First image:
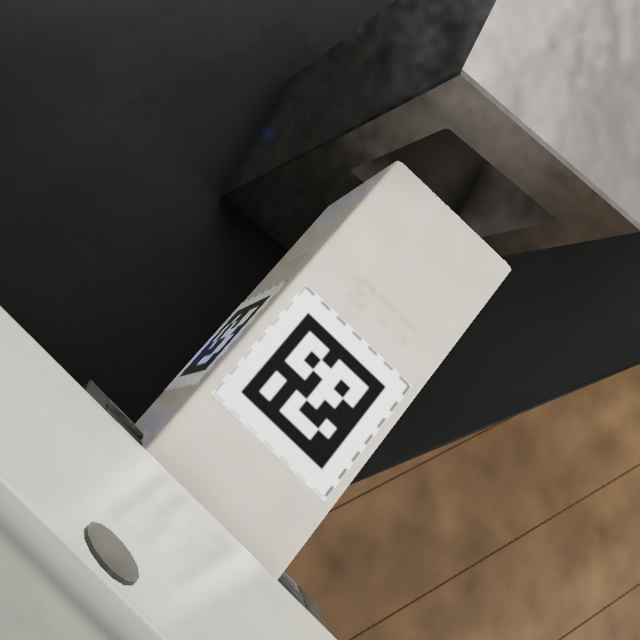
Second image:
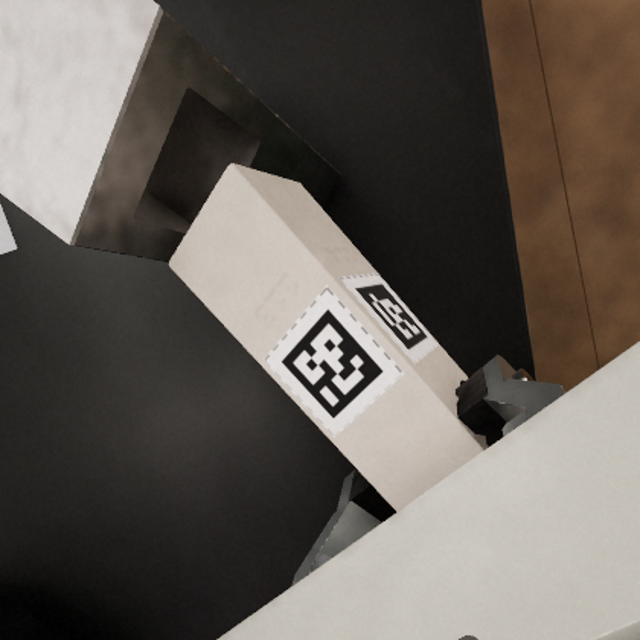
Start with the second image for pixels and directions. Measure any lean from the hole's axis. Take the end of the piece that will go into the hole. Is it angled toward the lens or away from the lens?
Toward the lens
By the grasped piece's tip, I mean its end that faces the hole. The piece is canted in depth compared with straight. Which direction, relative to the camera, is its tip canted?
Toward the camera
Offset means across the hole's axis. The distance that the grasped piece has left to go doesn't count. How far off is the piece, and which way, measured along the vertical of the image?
3.8 mm toward the bottom
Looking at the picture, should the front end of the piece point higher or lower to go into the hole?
lower
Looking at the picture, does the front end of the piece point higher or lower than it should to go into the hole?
higher
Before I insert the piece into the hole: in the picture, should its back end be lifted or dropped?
Lifted
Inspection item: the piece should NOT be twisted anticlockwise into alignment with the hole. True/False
True
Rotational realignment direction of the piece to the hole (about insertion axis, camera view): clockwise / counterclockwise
clockwise
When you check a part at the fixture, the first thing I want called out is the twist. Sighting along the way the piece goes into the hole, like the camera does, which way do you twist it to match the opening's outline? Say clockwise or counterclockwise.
clockwise
